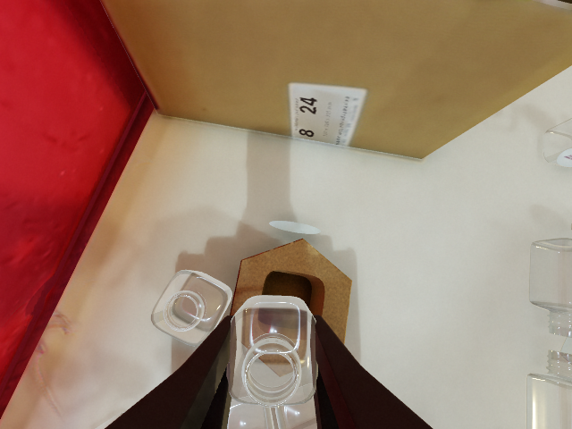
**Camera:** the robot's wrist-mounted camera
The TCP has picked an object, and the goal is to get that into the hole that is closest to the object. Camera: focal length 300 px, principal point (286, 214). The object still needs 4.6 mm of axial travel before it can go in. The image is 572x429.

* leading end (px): (274, 327)
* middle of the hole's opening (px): (292, 304)
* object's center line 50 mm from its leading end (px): (272, 365)
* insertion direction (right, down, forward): [-0.12, 0.21, 0.97]
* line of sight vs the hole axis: 9 degrees
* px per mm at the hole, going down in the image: 2.2
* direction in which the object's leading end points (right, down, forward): [-0.02, 0.16, 0.99]
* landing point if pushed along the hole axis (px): (273, 326)
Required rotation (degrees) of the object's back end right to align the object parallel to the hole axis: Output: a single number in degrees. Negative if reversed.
6
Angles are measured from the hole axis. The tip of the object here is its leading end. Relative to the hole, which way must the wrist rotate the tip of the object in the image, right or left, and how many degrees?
Left, 6 degrees
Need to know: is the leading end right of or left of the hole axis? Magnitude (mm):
left, 9 mm
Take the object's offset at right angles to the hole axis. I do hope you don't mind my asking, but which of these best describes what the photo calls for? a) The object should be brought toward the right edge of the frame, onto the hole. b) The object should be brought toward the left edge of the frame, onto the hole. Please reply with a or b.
a
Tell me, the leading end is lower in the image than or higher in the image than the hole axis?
lower
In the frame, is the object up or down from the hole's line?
It's down from the line in the frame.
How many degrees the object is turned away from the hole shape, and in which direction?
9° counterclockwise
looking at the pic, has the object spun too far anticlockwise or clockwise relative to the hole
anticlockwise
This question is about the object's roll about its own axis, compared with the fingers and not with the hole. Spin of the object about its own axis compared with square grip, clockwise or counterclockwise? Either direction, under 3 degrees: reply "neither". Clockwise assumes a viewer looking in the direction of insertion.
neither
